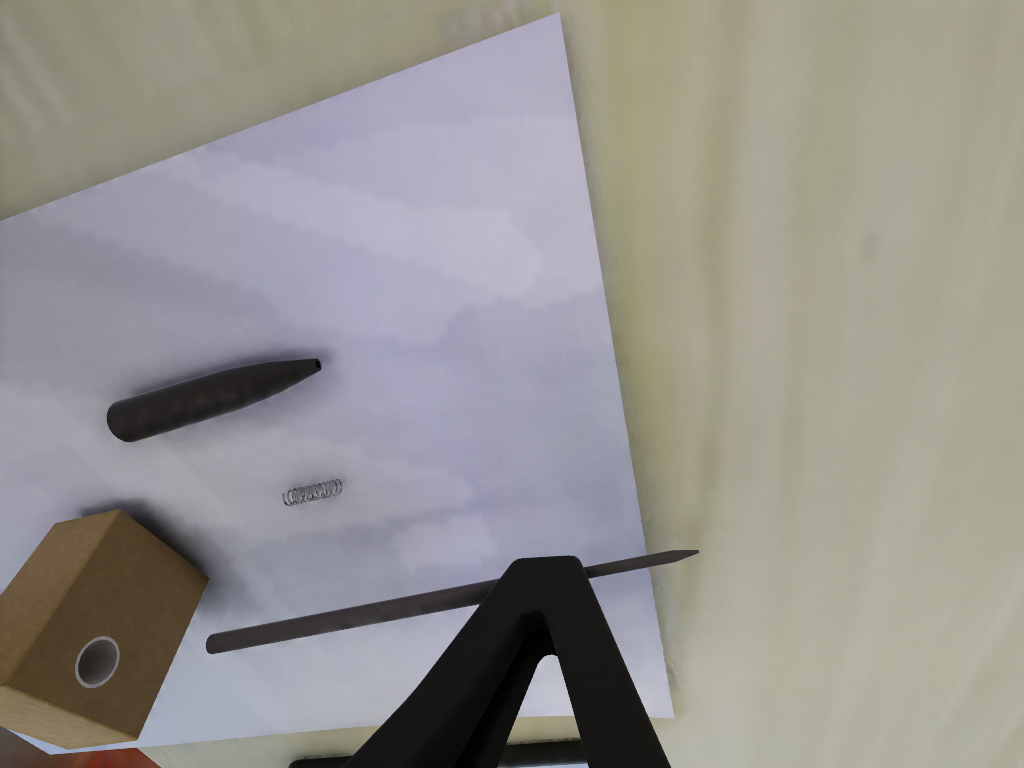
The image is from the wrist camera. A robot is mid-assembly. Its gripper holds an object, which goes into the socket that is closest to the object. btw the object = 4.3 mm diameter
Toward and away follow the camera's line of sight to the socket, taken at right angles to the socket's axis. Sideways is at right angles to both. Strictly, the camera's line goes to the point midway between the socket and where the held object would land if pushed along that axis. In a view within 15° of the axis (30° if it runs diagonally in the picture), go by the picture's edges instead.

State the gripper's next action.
It's lined up and straight, so slide it straight in.

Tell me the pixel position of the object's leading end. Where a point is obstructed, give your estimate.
(212, 643)

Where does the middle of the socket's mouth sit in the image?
(98, 661)

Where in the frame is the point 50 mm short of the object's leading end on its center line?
(412, 605)

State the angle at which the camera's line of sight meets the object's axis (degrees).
49°

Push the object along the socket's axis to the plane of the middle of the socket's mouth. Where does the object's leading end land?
(91, 663)

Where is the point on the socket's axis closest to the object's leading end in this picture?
(218, 641)
